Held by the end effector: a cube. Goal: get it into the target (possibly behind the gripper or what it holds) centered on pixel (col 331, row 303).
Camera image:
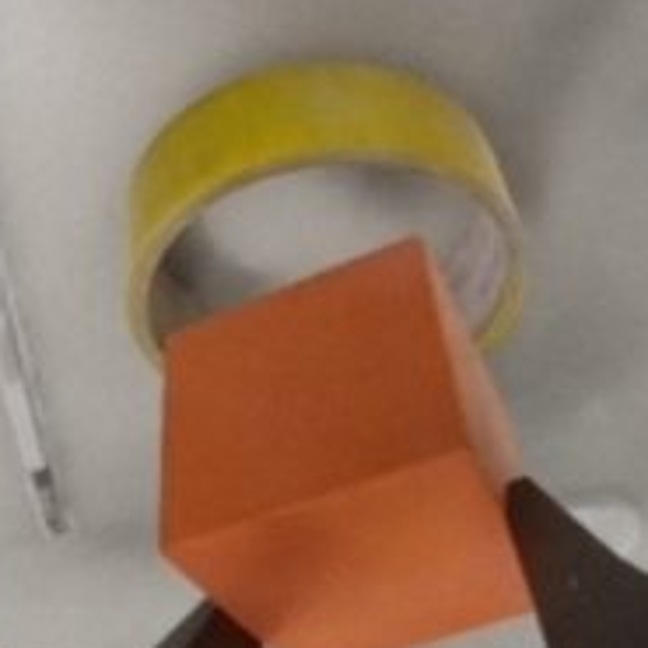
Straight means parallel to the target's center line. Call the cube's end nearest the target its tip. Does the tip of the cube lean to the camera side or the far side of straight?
It leans to the far side, by 5.8°.

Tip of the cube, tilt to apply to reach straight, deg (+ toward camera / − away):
5.8°

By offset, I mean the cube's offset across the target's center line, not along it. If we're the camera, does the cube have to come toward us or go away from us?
away from us

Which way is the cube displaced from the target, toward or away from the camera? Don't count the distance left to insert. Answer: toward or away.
toward

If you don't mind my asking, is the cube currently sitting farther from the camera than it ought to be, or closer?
closer
